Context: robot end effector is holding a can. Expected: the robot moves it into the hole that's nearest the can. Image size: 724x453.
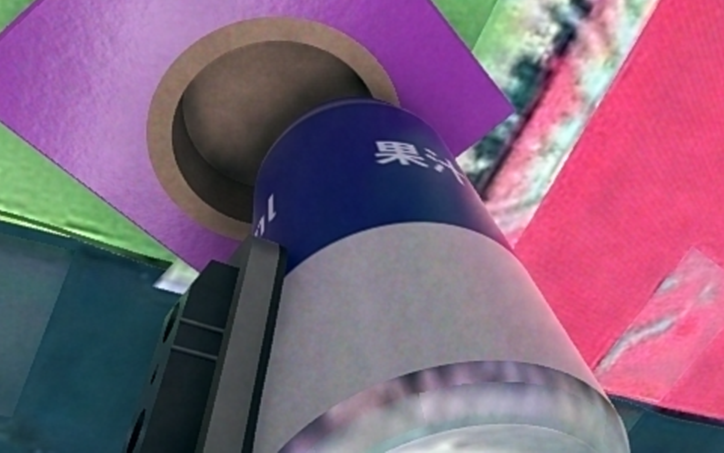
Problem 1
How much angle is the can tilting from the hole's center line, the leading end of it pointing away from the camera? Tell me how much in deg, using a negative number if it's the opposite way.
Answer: 0
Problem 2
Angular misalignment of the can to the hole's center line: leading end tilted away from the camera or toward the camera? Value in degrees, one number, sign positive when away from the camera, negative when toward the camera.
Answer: 0
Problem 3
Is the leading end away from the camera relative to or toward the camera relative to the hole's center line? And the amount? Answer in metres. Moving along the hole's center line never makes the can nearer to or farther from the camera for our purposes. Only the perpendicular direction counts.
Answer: 0.014 m away
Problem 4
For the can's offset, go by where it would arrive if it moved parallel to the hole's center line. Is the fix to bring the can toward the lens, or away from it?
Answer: Toward the lens, 14 mm.
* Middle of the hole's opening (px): (279, 139)
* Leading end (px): (351, 173)
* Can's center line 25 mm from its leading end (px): (365, 222)
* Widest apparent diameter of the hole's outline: 209 px
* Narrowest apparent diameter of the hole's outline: 185 px
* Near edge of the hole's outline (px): (262, 41)
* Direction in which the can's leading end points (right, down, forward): [-0.17, -0.36, 0.92]
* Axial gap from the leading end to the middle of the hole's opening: 0.002 m
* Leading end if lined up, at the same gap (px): (279, 143)
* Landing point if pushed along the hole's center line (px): (350, 169)
